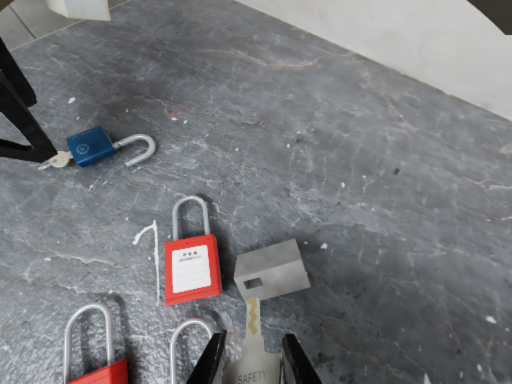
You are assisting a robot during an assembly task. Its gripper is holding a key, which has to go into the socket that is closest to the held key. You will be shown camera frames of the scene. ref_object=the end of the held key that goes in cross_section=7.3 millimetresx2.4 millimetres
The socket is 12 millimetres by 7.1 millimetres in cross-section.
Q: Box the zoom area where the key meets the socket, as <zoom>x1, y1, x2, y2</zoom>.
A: <zoom>180, 230, 330, 380</zoom>
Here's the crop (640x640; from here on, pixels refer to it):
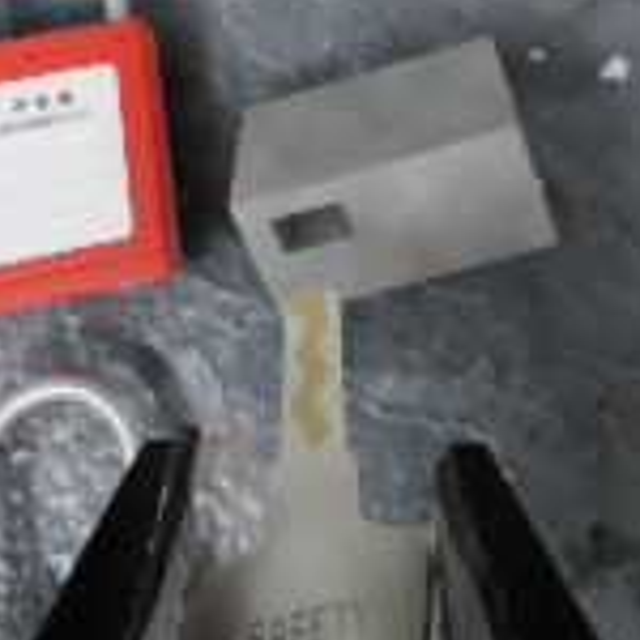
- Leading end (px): x=310, y=294
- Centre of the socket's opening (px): x=312, y=228
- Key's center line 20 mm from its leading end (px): x=310, y=438
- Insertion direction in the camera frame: [0.01, -0.31, 0.95]
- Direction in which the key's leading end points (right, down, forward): [-0.01, -0.32, 0.95]
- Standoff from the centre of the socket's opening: 20.3 mm
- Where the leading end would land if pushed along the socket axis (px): x=314, y=189
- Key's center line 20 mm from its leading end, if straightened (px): x=305, y=438
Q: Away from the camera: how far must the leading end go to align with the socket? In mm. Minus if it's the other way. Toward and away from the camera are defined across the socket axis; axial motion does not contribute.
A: 7.3
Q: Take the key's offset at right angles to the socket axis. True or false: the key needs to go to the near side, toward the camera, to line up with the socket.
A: False
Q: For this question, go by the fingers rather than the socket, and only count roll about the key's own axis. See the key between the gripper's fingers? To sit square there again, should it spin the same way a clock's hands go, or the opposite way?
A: It should spin the same way as a clock's hands, by 18°.
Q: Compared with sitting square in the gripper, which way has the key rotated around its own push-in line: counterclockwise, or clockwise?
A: It has rotated counterclockwise, by 18 degrees.
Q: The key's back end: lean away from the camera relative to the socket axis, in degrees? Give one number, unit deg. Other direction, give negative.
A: 0
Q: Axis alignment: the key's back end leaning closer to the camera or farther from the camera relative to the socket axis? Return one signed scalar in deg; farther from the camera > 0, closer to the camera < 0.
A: 0
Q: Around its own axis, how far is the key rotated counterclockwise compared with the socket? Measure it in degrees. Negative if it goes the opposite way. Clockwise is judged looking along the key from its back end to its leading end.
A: -2
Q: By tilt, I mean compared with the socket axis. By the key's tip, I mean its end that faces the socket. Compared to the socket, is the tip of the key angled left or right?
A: Left.
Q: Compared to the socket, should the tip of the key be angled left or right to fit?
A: Right.
